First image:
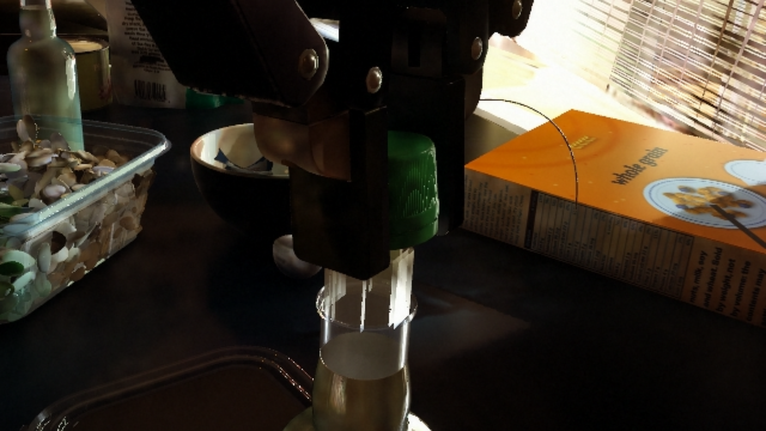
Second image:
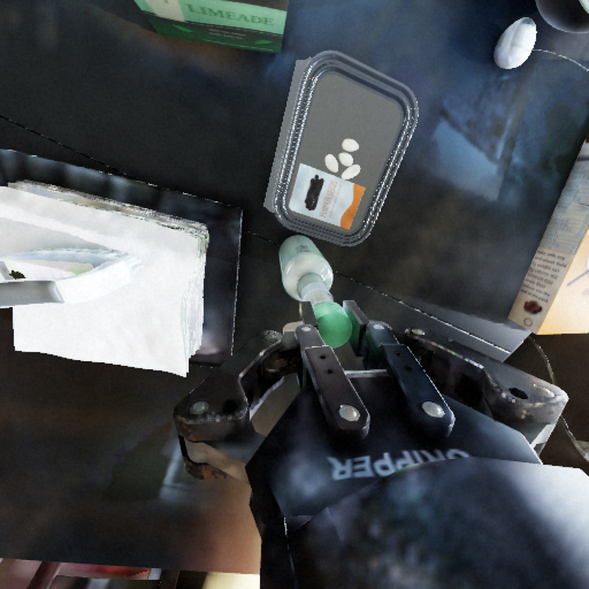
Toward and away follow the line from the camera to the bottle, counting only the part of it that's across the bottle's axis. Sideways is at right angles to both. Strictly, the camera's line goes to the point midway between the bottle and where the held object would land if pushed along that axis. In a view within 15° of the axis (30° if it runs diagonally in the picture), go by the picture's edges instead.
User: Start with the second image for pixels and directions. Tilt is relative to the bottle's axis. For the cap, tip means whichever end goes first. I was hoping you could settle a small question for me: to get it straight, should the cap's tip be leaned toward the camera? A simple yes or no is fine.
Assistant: Yes

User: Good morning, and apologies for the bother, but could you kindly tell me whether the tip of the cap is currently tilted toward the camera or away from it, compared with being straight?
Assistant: Away

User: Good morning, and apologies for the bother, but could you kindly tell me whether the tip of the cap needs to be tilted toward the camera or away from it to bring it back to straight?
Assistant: Toward

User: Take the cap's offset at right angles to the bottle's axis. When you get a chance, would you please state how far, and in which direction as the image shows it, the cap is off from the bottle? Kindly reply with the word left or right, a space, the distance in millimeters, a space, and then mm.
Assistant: right 1.8 mm

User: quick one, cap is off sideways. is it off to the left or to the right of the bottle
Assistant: to the right

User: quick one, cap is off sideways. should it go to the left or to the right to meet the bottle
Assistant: to the left

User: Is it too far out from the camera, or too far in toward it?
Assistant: Too far out from the camera, 2.9 mm.

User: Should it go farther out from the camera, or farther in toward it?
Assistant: Farther in toward the camera, 2.9 mm.

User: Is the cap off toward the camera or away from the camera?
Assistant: away from the camera
